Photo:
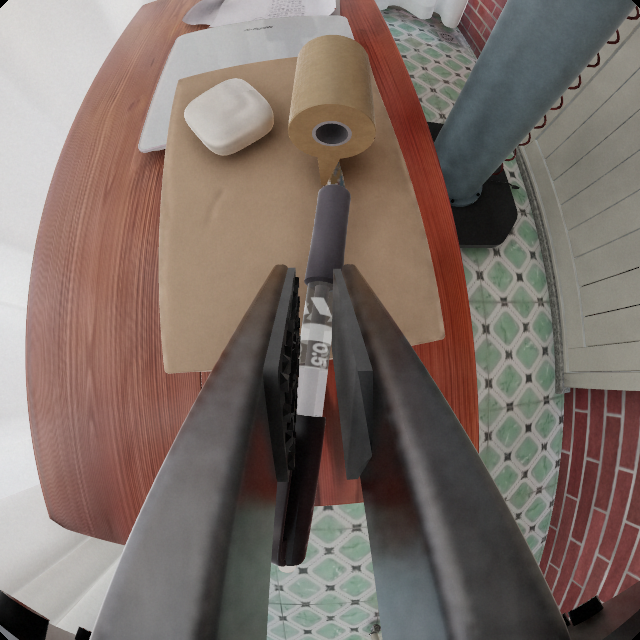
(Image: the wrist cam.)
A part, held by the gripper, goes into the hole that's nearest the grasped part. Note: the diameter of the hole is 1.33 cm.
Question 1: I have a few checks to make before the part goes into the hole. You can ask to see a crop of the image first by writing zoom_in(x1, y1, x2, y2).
zoom_in(230, 80, 390, 240)
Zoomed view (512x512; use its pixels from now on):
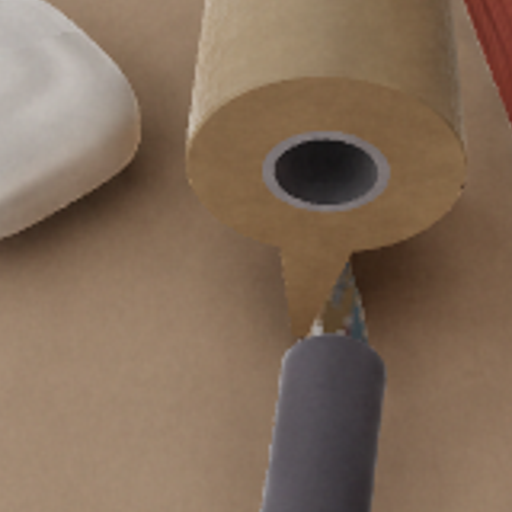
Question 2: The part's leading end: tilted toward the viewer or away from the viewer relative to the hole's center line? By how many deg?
6.6° away
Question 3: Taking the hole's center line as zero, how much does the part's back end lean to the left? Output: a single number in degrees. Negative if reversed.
5.0
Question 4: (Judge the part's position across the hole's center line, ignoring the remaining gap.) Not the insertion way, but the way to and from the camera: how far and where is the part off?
2 mm too far from the camera
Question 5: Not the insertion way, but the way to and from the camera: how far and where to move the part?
2 mm closer to the camera
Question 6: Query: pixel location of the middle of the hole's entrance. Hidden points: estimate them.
x=326, y=173
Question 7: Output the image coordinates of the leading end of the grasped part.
x=348, y=263
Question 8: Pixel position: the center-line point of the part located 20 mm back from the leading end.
x=332, y=389
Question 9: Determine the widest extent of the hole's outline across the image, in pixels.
104
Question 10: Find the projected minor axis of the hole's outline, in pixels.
66
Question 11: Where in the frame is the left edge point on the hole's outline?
x=273, y=173
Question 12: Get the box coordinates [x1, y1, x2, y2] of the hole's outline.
[273, 139, 378, 205]
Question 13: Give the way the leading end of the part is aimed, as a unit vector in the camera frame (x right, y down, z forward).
[0.12, -0.96, 0.24]
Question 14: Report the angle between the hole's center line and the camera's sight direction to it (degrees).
47.8
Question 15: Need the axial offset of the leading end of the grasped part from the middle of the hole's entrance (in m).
0.014
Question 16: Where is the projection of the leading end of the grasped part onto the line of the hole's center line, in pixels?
x=324, y=254
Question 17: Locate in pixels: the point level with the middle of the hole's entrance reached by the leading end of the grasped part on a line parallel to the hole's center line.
x=348, y=182
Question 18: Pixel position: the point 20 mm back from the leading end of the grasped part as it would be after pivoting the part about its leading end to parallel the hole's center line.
x=347, y=400
